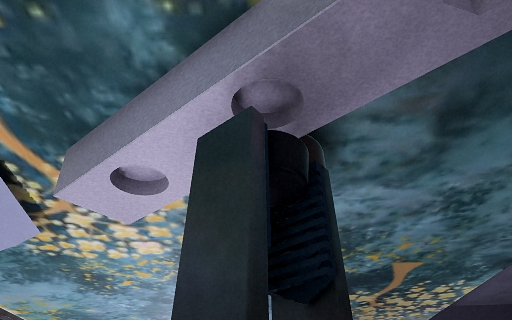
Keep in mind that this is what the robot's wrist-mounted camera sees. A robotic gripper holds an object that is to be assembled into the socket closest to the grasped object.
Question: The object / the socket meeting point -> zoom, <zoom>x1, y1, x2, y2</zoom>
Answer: <zoom>190, 50, 340, 200</zoom>
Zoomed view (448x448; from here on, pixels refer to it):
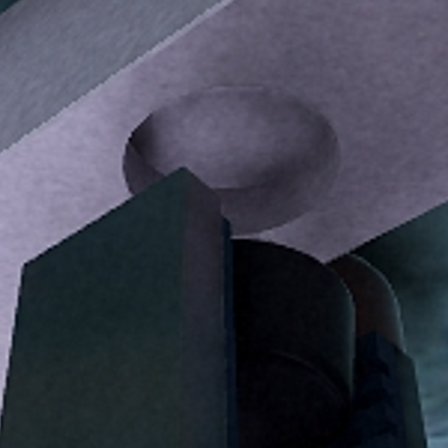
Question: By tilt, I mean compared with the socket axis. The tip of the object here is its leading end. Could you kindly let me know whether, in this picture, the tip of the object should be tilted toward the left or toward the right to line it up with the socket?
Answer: The tip should be tilted toward the left.
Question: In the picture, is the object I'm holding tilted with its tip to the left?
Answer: No
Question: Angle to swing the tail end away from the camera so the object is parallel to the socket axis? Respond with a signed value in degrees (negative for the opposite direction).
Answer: 0.6
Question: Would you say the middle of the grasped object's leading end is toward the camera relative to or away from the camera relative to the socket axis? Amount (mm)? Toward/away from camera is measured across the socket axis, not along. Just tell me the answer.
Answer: Away, 2 mm
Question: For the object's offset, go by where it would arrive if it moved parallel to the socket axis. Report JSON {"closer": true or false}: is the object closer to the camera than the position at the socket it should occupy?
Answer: {"closer": false}
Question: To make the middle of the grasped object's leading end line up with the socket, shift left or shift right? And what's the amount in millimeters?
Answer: 0 mm
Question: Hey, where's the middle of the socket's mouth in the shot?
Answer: [231, 166]
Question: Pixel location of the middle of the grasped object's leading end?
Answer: [238, 309]
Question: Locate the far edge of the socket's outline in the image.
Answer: [235, 235]
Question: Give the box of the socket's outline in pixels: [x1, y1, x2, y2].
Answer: [122, 85, 340, 236]
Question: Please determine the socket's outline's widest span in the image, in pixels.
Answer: 218 px
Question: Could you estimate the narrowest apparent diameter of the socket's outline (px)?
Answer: 149 px
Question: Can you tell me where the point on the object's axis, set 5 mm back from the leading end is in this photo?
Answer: [237, 346]
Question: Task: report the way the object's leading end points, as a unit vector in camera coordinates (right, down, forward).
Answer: [0.06, -0.82, 0.58]
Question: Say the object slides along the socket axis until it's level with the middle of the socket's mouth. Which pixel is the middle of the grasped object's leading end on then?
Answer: [230, 177]
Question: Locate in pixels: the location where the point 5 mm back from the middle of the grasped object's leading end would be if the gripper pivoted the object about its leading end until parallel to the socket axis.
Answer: [240, 346]
